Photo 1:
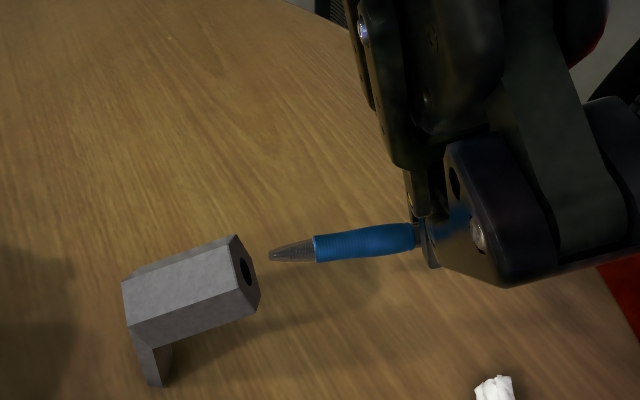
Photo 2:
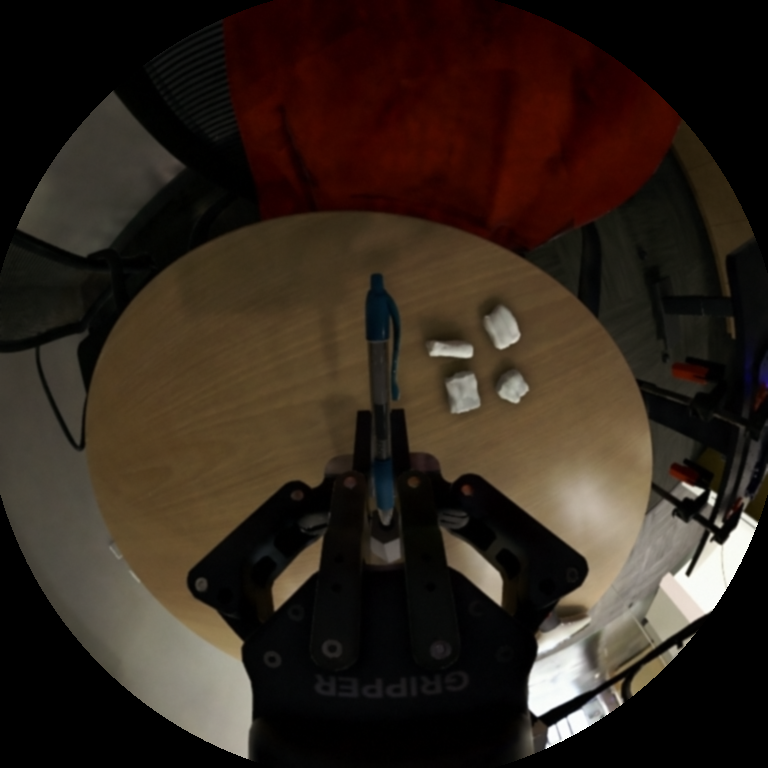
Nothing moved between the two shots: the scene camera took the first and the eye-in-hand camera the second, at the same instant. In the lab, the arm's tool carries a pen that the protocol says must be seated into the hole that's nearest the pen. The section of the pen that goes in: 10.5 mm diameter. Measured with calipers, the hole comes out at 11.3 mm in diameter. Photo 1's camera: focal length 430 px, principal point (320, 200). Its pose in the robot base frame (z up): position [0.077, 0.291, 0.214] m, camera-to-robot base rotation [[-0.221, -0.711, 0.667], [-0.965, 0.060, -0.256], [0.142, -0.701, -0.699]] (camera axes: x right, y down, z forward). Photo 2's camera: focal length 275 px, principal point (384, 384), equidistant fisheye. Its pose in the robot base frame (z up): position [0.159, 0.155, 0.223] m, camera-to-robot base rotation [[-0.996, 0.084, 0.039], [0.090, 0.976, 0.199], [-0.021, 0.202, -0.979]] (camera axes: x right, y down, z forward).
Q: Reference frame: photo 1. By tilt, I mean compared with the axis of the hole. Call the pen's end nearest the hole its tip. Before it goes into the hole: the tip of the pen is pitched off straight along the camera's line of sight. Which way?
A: Toward the lens
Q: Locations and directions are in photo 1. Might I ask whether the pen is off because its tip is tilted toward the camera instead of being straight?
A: Yes
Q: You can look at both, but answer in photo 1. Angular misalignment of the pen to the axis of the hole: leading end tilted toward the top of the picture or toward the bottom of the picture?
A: Up
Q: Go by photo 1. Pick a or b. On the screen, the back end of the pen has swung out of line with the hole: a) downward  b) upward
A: a
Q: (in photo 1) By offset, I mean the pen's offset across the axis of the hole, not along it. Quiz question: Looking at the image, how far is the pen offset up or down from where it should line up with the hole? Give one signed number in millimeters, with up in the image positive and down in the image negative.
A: +3 mm
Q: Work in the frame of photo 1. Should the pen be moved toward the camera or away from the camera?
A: away from the camera
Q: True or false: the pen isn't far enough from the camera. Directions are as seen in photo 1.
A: True
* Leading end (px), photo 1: (268, 255)
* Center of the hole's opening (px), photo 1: (245, 271)
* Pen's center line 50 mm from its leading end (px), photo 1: (401, 238)
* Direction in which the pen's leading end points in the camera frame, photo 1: [-0.99, 0.12, -0.10]
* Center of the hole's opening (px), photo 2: (386, 523)
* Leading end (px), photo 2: (386, 523)
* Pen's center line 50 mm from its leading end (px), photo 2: (383, 460)
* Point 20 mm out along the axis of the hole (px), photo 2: (384, 509)
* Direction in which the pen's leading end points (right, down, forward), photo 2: [0.03, 0.94, 0.35]
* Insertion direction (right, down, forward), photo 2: [0.09, 0.81, 0.57]
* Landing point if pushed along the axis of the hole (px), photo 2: (387, 530)
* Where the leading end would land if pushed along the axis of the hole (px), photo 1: (240, 265)
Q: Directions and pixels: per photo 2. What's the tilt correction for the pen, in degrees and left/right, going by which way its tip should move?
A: 6° right
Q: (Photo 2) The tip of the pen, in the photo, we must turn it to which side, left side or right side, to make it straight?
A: right
